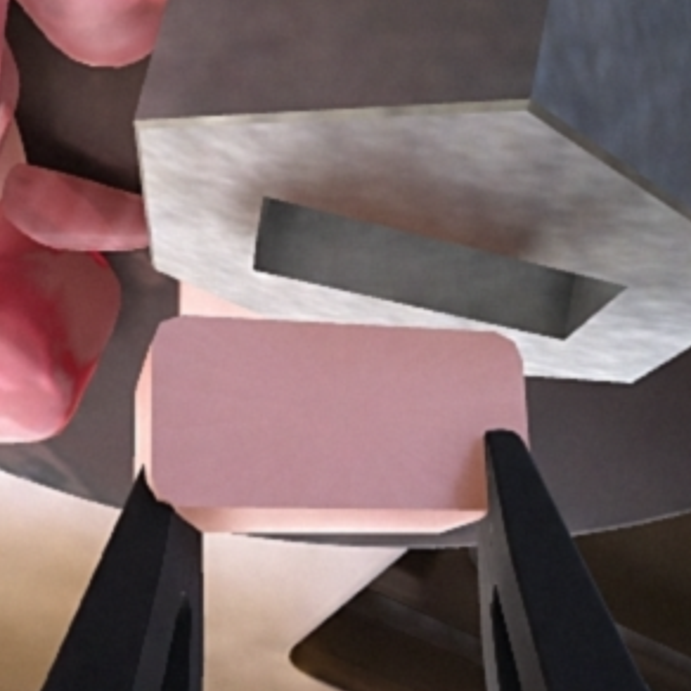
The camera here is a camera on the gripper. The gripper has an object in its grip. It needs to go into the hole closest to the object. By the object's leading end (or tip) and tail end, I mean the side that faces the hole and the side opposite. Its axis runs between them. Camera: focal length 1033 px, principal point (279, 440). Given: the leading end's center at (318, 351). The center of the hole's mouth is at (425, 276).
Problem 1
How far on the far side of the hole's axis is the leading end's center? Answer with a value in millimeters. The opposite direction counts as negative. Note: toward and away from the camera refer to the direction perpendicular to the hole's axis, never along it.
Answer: -2.3
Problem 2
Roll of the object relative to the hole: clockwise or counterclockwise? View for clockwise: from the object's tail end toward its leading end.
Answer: Clockwise
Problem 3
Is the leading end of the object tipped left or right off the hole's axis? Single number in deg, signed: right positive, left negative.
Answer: -14
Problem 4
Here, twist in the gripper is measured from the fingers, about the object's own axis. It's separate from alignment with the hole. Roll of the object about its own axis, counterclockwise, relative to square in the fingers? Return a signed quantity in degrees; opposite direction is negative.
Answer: -17
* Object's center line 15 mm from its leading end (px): (322, 485)
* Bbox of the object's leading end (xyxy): [139, 313, 517, 381]
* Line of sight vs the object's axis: 73°
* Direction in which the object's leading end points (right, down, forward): [-0.02, -0.98, 0.20]
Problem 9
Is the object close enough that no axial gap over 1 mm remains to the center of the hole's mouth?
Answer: No
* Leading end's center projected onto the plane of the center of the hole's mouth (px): (341, 251)
